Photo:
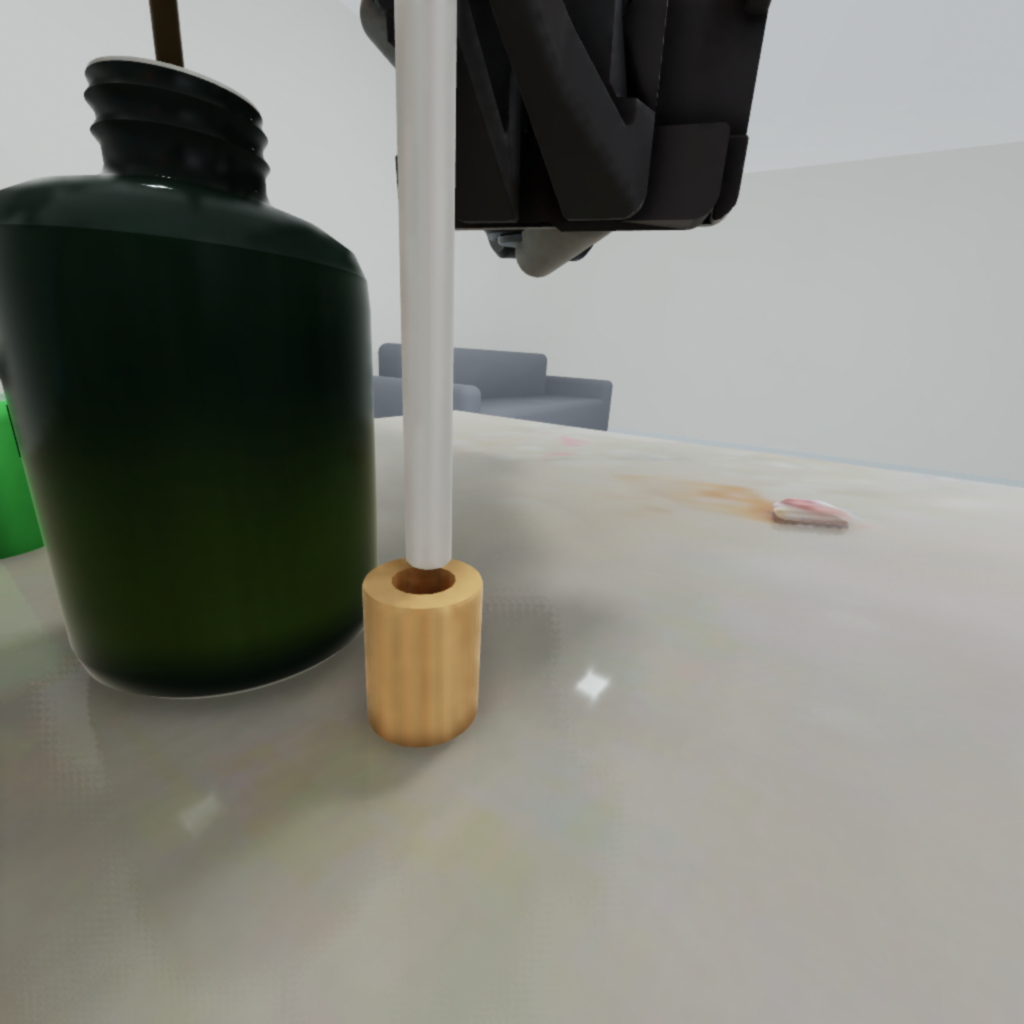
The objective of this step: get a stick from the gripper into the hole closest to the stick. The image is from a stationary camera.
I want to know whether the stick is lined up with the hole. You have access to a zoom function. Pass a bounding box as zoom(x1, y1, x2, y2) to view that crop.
zoom(300, 440, 520, 660)
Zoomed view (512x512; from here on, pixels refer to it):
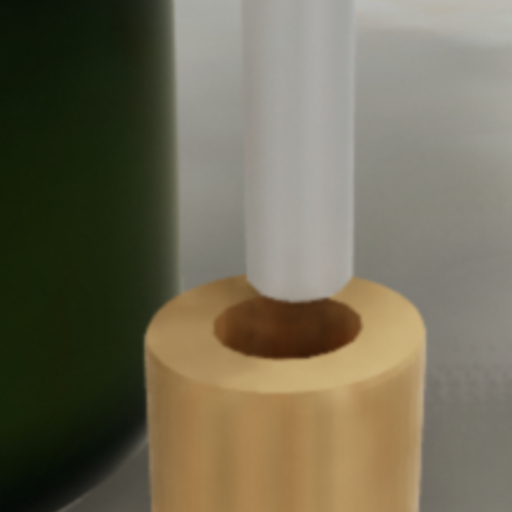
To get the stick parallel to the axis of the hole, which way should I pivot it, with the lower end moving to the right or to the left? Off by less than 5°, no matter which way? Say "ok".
ok
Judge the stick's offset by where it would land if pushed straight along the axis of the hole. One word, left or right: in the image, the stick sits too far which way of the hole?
right
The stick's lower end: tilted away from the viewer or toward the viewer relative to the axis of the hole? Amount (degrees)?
0°
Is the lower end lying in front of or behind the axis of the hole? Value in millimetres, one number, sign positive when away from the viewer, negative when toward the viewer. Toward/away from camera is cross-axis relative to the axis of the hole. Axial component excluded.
+1.6
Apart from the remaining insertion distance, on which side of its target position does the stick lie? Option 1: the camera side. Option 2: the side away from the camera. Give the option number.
2
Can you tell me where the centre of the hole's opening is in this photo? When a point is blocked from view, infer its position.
(288, 324)
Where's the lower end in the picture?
(299, 282)
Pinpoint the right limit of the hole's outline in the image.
(363, 323)
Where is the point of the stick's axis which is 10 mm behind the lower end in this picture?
(299, 157)
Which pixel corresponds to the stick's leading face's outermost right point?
(352, 281)
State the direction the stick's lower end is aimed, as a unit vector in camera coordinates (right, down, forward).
[-0.05, 0.95, 0.31]
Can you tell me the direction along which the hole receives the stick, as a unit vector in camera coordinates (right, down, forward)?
[-0.06, 0.95, 0.31]
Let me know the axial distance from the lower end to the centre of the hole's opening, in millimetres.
2.7 mm
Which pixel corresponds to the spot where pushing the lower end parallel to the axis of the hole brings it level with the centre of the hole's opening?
(299, 315)
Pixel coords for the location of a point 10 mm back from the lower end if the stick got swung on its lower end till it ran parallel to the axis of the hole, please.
(300, 157)
